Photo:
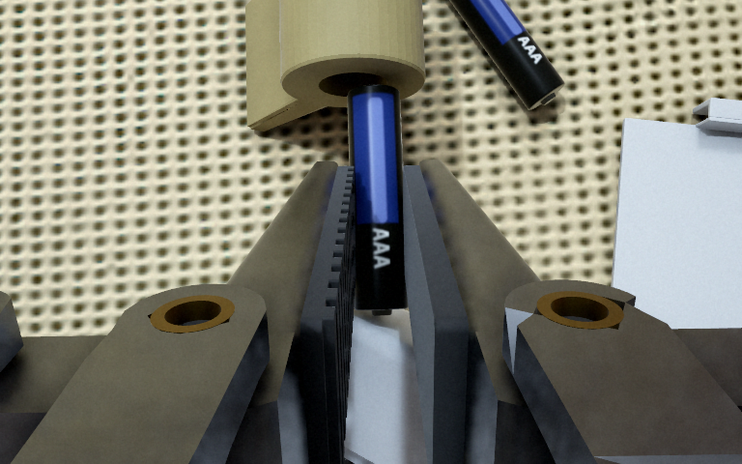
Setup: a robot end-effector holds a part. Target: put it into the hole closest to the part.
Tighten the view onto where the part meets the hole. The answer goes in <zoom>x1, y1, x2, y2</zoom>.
<zoom>200, 0, 520, 320</zoom>
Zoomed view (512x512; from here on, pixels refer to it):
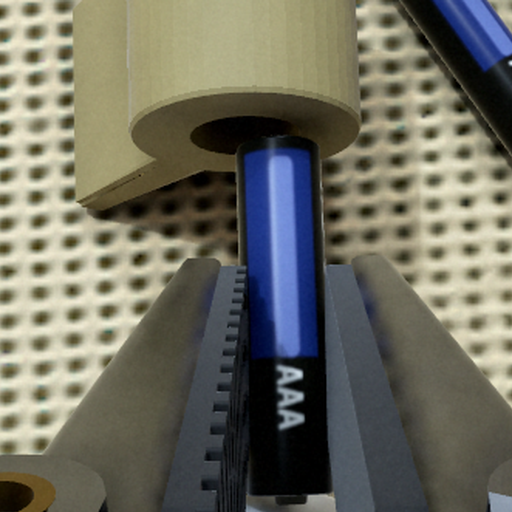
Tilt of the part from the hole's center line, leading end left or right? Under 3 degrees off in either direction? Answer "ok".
ok
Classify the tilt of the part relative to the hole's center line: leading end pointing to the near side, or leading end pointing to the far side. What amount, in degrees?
far side, 1 degree
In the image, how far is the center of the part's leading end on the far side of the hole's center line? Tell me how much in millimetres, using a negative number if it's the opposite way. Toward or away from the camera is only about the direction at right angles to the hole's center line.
-2.0
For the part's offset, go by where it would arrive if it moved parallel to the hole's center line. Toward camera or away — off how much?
2.0 mm toward the camera.
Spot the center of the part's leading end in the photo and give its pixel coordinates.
(277,146)
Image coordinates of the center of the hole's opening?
(245,136)
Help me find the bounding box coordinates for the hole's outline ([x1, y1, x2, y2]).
[189, 115, 301, 155]
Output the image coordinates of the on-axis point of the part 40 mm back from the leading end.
(289,468)
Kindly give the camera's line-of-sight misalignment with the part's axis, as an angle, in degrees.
70 degrees
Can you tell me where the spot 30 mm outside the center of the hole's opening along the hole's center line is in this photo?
(253,371)
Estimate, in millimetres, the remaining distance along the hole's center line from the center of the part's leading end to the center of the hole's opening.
2.1 mm
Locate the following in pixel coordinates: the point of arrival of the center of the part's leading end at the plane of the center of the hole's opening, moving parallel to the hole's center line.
(277,129)
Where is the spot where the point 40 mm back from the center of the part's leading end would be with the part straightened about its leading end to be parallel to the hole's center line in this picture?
(289,468)
